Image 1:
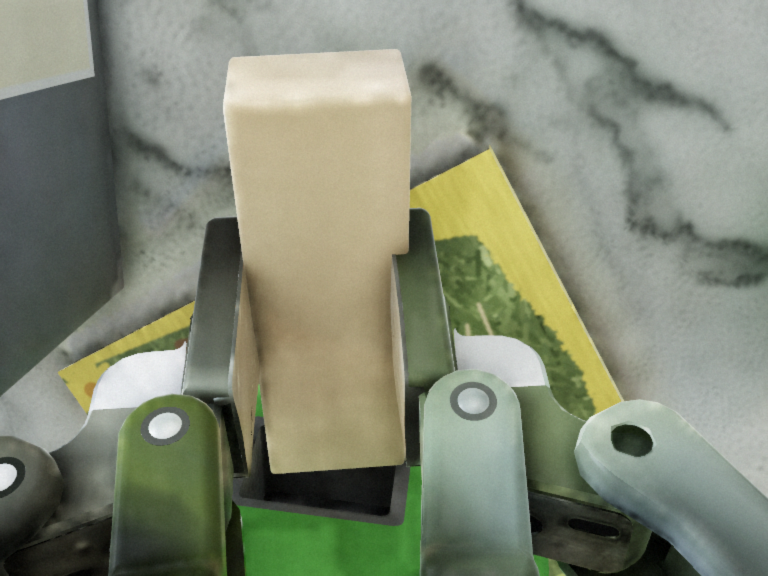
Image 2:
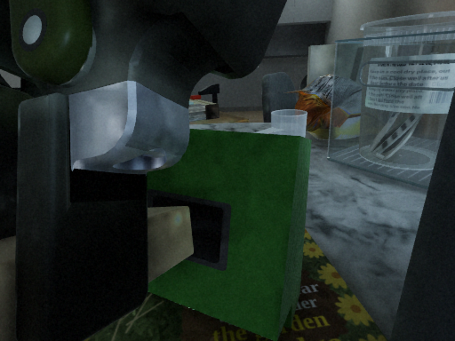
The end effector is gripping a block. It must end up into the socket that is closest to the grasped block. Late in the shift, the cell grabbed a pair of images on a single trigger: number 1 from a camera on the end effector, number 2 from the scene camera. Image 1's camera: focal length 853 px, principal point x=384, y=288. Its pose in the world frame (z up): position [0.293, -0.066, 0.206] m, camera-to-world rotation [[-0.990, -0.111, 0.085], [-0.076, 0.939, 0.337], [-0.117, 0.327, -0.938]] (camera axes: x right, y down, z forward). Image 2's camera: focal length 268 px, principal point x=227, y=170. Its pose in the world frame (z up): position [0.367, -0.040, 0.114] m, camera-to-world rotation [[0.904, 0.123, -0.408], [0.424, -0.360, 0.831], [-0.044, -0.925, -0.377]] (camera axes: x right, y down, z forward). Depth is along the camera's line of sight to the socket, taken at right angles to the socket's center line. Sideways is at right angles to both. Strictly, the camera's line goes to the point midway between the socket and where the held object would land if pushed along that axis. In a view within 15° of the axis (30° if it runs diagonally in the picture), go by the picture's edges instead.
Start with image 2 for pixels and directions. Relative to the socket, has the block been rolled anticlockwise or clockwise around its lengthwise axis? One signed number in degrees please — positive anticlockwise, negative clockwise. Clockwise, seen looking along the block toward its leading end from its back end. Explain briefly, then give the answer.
Across its leading end, its midline runs from x=157, y=206 to x=161, y=252
Matched to the socket, that would run from x=161, y=207 to x=157, y=252
So it's rolled about 12° anticlockwise
Final answer: 12
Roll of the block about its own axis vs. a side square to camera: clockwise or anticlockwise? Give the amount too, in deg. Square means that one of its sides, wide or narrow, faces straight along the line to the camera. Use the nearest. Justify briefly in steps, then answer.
Across its leading end, its midline runs from x=157, y=206 to x=161, y=252
Square to the camera, that would run from x=151, y=208 to x=167, y=251
So it's rolled about 18° clockwise
Final answer: clockwise, 18°
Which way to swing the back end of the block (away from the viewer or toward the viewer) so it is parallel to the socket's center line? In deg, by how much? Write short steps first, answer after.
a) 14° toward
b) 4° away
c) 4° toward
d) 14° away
Leading end at x=159, y=229
30 mm back along its center line: x=79, y=261
If it were straight, that would be at x=73, y=263
The difference has a component of 5.7 px toward the viewer
At about 2.89 px/mm, that's 5.7 / 2.89 = 2.0 mm
Its back end leans asin(2.0 / 30) = 4° that way, so its leading end points away from the viewer
Final answer: b
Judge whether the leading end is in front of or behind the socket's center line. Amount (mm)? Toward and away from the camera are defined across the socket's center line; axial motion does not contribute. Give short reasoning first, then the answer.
Image 2: leading end at x=159, y=229, socket at x=184, y=227
Image 1: leading end at x=336, y=440, socket at x=321, y=467
Let g be the gap along the axis, d the offset away from image 2's camera, and s the offset downward in image 2
s ≈ -2.6 mm
In image 2 it looks 7.7 mm out along the axis: 0.6 g + 0.8 d + 0.02 s = 7.7
In image 1 it looks 2.9 mm across the axis (right is positive): 0.95 d - 0.32 s = 2.9
Solving: g = 10.0 mm, d = 2.2 mm
Final answer: behind, 2.2 mm
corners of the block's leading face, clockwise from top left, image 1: x=272, y=415, x=398, y=406, x=404, y=466, x=269, y=476
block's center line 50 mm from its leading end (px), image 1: x=316, y=226
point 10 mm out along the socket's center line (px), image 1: x=321, y=433
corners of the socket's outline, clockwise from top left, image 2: x=153, y=194, x=223, y=208, x=218, y=264, x=150, y=244
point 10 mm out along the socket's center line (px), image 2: x=167, y=235
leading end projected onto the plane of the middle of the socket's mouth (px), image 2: x=177, y=222
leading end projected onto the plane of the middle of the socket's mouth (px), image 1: x=336, y=474
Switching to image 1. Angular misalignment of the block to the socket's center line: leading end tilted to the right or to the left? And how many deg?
right, 4°
